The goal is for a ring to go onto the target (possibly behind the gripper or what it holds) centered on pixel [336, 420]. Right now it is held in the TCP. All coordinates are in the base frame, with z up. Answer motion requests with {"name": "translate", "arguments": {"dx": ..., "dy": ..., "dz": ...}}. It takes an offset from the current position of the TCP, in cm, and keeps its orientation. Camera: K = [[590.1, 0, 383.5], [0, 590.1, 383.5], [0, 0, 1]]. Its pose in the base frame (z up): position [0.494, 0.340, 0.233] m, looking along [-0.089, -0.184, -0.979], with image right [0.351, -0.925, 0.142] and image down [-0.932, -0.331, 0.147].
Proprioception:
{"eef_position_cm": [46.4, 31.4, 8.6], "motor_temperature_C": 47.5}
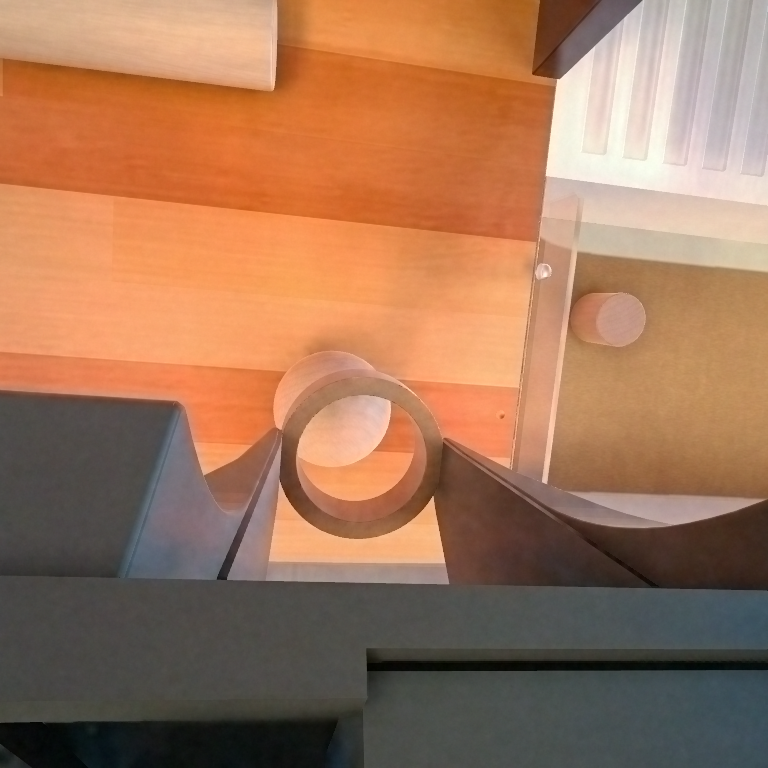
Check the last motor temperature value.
47.5 C
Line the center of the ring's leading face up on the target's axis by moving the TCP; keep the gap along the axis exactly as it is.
{"name": "translate", "arguments": {"dx": -0.1, "dy": 0.4, "dz": 0.0}}
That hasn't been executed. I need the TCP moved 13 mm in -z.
{"name": "translate", "arguments": {"dx": 0.0, "dy": 0.0, "dz": -1.3}}
